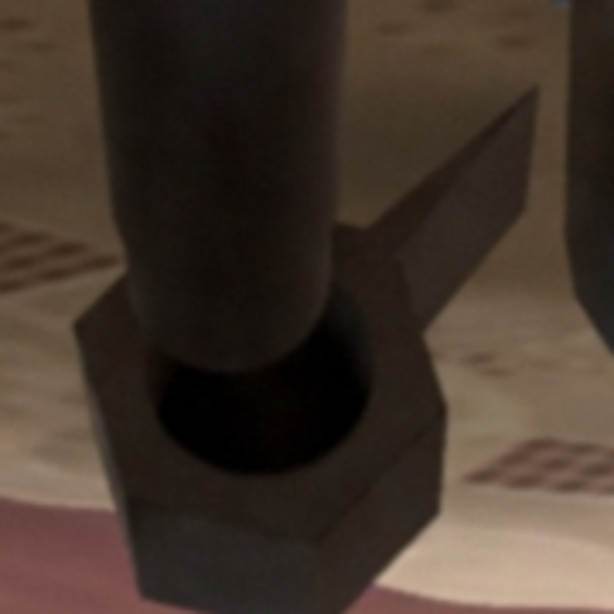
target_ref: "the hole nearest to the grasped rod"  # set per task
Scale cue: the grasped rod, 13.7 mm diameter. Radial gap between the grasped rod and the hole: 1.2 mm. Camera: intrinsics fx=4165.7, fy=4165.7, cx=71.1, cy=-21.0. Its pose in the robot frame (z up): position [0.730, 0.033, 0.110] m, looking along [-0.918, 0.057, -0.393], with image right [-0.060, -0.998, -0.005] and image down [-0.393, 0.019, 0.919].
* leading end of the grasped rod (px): (228, 278)
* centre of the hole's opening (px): (258, 363)
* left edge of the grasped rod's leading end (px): (127, 284)
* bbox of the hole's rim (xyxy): [143, 254, 374, 474]
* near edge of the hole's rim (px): (266, 475)
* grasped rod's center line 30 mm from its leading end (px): (222, 113)
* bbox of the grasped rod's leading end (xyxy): [127, 182, 329, 375]
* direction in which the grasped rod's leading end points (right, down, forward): [0.05, 0.38, 0.92]
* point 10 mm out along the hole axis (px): (256, 317)
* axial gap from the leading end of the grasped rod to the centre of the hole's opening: 25.6 mm
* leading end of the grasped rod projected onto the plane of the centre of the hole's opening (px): (237, 399)
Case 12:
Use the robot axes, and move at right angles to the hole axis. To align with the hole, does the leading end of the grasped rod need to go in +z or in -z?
-z
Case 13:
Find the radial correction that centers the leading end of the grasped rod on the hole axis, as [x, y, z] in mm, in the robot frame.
[0.0, -1.5, -2.6]
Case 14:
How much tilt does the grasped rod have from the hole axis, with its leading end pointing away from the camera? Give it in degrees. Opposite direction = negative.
1
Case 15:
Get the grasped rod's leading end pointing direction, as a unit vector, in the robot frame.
[-1.00, 0.01, -0.02]
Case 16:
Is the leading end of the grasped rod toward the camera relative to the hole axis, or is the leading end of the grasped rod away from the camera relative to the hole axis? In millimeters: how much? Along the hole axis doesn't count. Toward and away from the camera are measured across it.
toward, 2.5 mm
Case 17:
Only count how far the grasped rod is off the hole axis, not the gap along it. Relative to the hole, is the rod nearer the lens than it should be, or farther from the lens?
Nearer
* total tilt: 1°
